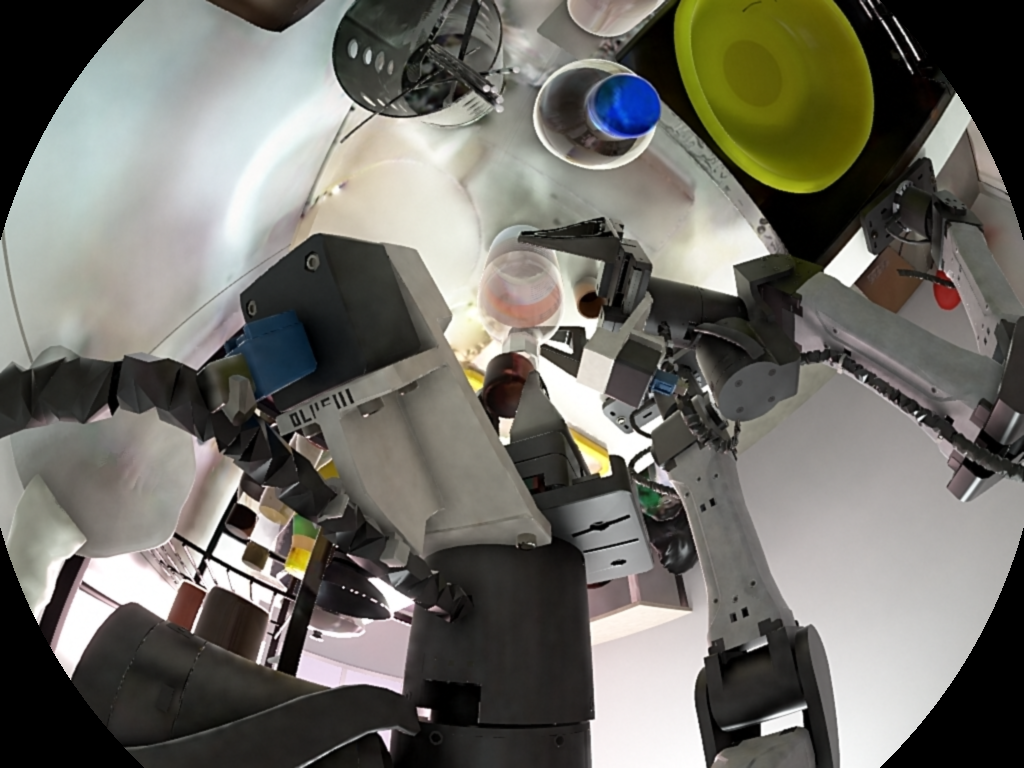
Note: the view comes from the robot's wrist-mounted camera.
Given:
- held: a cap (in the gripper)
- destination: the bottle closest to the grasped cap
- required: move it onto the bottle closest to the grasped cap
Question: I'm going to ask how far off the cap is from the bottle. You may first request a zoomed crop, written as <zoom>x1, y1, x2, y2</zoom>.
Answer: <zoom>470, 320, 570, 420</zoom>
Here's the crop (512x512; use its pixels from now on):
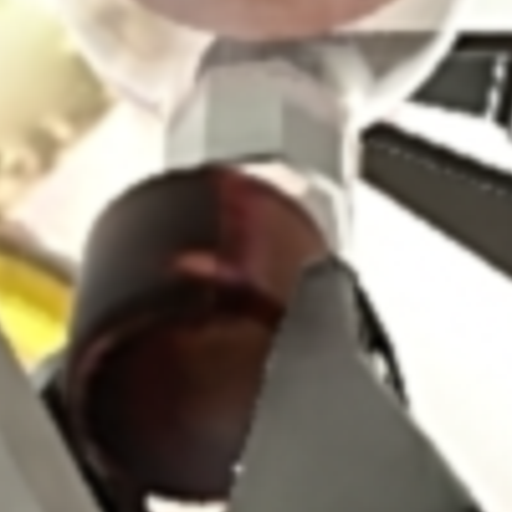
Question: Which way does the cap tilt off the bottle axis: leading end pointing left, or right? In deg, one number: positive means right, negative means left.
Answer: 1
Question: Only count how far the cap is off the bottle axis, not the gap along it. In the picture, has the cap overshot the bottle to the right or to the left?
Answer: It has overshot to the left.
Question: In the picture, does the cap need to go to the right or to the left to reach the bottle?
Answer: It needs to go to the right.
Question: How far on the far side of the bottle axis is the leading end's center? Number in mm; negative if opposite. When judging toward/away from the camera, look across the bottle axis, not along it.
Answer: -0.2
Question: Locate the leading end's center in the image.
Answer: (206, 275)
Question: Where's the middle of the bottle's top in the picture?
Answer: (256, 233)
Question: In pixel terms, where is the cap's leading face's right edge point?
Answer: (334, 281)
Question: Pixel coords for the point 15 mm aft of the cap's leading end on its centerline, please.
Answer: (198, 358)
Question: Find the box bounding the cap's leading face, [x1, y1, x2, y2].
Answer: [79, 165, 333, 376]
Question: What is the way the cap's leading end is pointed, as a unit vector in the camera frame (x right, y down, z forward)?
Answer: [0.05, -0.59, 0.81]
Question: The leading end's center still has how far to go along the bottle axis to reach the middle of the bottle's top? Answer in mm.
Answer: 8.4 mm
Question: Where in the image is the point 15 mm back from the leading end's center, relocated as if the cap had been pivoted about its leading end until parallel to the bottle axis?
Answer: (201, 362)
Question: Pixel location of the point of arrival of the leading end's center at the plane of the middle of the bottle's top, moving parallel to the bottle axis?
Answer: (209, 230)
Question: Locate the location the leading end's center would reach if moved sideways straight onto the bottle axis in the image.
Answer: (255, 278)
